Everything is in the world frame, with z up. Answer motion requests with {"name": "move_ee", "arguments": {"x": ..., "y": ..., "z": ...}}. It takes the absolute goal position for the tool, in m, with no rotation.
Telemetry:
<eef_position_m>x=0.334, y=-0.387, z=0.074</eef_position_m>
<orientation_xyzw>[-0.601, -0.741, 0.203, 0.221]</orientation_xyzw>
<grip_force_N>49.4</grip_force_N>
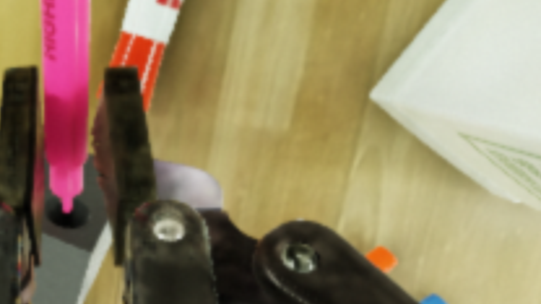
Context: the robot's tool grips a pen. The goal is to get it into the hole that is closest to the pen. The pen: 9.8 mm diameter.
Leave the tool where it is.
{"name": "move_ee", "arguments": {"x": 0.334, "y": -0.387, "z": 0.074}}

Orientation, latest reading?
[-0.601, -0.741, 0.203, 0.221]
